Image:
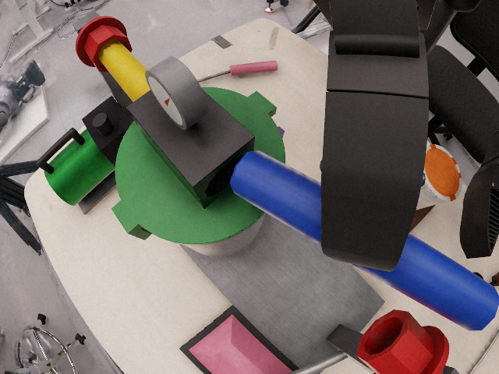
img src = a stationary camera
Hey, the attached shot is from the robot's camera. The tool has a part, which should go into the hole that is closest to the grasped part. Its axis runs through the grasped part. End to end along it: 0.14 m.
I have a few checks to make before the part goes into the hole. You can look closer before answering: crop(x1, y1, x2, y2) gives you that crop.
crop(170, 70, 360, 260)
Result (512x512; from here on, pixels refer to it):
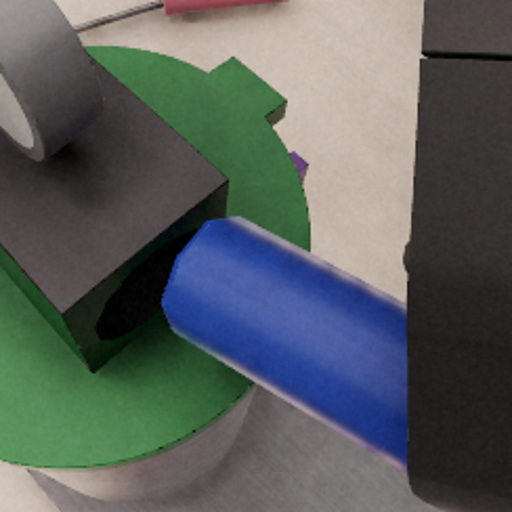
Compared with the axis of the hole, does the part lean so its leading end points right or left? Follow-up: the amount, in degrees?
14.1 degrees left
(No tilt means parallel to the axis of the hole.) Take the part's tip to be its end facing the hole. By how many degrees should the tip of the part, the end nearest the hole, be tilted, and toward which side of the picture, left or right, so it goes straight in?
14.1° to the right
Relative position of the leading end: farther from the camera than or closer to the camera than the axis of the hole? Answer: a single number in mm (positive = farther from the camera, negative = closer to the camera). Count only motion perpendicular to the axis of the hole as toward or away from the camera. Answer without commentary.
-8.9
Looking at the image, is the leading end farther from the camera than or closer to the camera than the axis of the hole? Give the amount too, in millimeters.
8.9 mm closer
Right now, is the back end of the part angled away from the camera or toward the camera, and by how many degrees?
Toward the camera, 8.5 degrees
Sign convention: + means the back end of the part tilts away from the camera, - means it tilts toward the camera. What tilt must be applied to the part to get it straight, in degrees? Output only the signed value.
+8.5
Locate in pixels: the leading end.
[199, 270]
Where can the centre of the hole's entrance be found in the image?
[153, 286]
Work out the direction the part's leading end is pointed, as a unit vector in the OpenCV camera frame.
[-0.81, -0.47, 0.36]
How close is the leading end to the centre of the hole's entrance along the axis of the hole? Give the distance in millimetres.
6.9 mm
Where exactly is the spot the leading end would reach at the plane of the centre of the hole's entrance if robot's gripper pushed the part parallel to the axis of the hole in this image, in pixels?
[173, 244]
